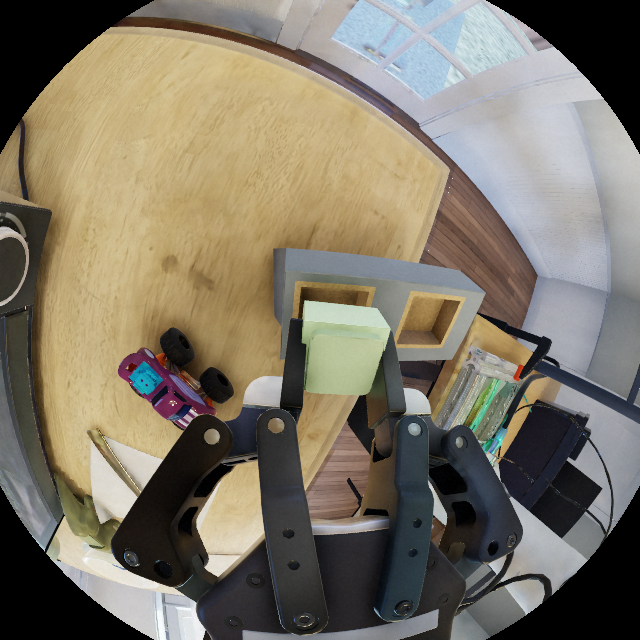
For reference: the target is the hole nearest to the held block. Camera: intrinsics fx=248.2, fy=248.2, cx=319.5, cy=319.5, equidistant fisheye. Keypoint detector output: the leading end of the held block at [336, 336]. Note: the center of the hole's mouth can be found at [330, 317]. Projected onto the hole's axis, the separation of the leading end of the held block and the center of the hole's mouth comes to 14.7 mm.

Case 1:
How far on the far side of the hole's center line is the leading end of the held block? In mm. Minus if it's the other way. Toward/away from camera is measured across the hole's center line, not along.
0.1
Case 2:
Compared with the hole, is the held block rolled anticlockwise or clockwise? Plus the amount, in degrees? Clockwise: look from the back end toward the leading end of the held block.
1° clockwise
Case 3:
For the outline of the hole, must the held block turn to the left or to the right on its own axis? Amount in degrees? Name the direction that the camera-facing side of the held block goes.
1° left
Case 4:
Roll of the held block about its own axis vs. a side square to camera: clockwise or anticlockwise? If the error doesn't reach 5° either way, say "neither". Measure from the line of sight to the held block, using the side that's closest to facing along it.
clockwise
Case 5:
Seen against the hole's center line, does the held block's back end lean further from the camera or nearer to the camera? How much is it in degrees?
10° nearer
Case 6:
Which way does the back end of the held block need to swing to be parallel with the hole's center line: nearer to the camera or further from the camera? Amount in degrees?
10° further
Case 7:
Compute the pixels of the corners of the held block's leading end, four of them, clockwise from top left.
[304, 300], [377, 308], [362, 367], [297, 362]
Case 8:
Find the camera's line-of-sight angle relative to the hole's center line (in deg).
36
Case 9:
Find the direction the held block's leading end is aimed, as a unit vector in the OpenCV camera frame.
[-0.06, -0.43, 0.90]
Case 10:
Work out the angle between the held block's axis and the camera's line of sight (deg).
30
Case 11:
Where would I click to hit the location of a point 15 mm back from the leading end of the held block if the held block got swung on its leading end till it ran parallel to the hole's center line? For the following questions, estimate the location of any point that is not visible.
[341, 360]
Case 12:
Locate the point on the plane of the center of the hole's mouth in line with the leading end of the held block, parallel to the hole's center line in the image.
[331, 317]
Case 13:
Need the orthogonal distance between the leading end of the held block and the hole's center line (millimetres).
0.3
